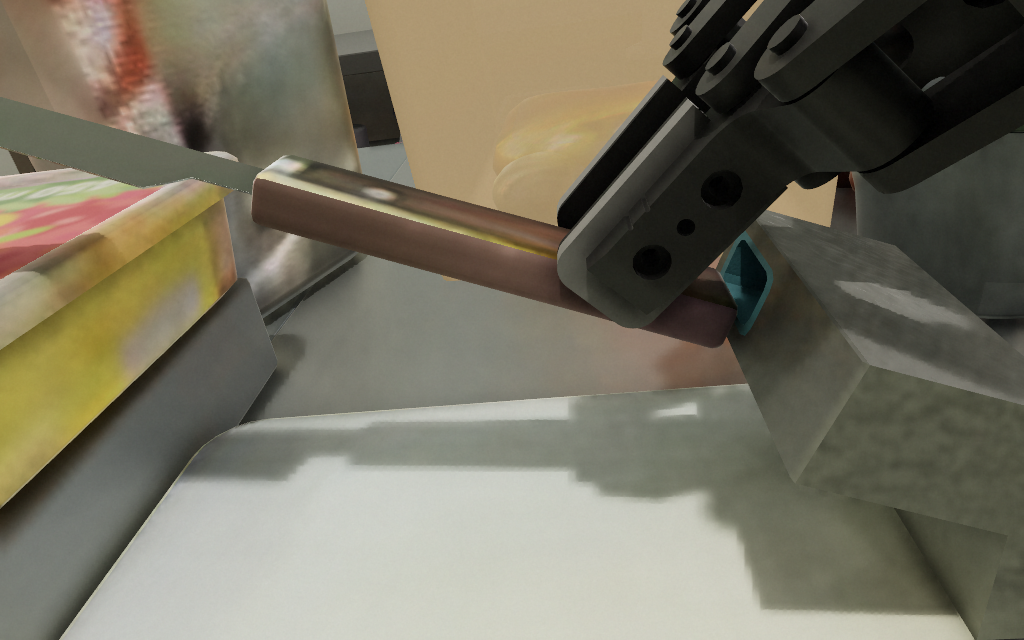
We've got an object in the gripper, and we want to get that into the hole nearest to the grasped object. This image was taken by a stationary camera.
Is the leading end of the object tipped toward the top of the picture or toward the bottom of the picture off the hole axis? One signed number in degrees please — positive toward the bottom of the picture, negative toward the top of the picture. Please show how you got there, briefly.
Leading end at (722,309)
50 mm back along its center line: (495,247)
If it were straight, that would be at (494,249)
The difference has a component of 1.7 px toward the top of the picture
At about 4.86 px/mm, that's 1.7 / 4.86 = 0.3 mm
Its back end leans asin(0.3 / 50) = 0° that way
=> 0

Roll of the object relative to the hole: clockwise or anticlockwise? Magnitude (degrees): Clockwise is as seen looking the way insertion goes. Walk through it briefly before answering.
Across its leading end, its midline runs from (712,329) to (732,288)
Matched to the hole, that would run from (712,329) to (732,288)
So it's rolled about 0°
=> 0 degrees

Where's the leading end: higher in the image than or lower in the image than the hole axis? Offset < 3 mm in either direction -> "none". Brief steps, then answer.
Leading end at (722,309), hole at (742,280)
Gap along the axis ≈ 1.4 mm
Pushed straight in, it lands at (728,311)
Its miss has a component of 33.2 px toward the bottom of the picture
Scale that way ≈ 4.8 px/mm
Offset = 33.2 / 4.8 = 6.9 mm
=> lower

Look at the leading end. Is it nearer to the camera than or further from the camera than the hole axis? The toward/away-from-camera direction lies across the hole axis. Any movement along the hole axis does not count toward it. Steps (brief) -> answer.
Leading end at (722,309), hole at (742,280)
Gap along the axis ≈ 1.4 mm
Pushed straight in, it lands at (728,311)
Its miss has a component of 4.6 px further from the camera
Scale that way ≈ 1.86 px/mm
Offset = 4.6 / 1.86 = 2.5 mm
=> further
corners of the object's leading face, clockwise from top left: (721,268), (744,310), (722,353), (703,308)
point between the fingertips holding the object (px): (612,243)
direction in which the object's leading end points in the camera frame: [0.96, 0.25, 0.08]
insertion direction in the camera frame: [0.97, 0.25, 0.08]
